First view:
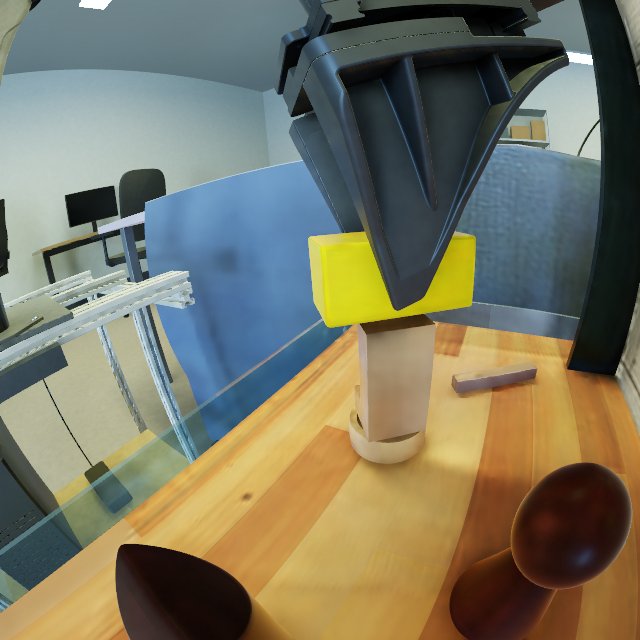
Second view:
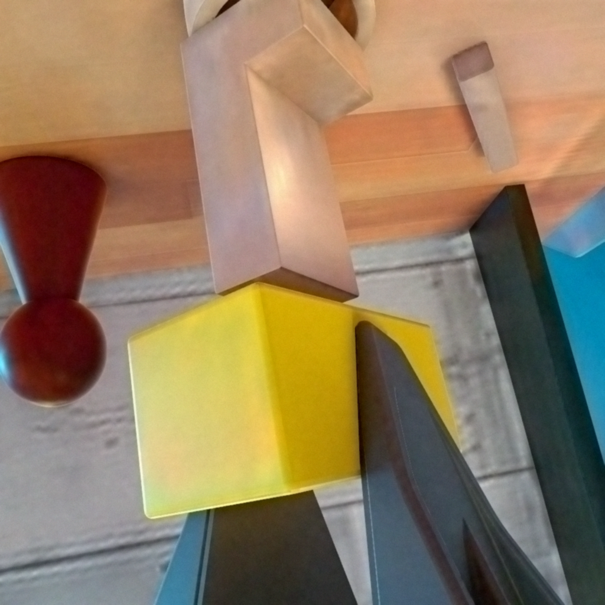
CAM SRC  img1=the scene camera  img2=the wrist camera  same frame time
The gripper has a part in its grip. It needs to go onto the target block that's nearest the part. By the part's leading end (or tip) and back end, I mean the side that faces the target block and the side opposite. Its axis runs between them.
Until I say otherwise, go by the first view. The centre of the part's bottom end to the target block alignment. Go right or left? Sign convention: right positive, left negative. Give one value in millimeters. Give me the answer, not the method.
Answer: 2
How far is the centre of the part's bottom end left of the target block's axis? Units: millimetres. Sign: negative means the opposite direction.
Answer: 2
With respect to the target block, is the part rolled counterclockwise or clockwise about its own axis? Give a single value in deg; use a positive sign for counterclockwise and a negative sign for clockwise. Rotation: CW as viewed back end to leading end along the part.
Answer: 2
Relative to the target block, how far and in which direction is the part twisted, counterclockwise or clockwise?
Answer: It's twisted 2° counterclockwise.
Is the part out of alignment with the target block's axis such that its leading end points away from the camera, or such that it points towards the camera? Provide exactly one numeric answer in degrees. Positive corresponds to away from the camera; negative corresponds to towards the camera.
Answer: 0
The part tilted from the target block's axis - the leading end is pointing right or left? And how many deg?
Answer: 1 degree left
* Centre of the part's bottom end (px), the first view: [392, 304]
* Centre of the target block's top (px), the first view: [396, 321]
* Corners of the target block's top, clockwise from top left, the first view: [356, 319], [420, 310], [436, 323], [366, 334]
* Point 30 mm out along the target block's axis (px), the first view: [394, 248]
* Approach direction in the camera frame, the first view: [0.09, 0.92, 0.38]
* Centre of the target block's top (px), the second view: [294, 296]
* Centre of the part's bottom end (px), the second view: [300, 329]
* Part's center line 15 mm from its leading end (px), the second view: [315, 407]
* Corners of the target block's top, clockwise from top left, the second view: [214, 295], [283, 267], [363, 296], [303, 318]
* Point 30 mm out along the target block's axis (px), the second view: [323, 451]
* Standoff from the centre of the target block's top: 7 mm
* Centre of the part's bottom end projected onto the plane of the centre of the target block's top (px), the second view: [293, 293]
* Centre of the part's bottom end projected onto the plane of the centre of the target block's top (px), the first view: [392, 321]
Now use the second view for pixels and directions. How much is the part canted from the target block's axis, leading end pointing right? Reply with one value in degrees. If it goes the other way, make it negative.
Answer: 0
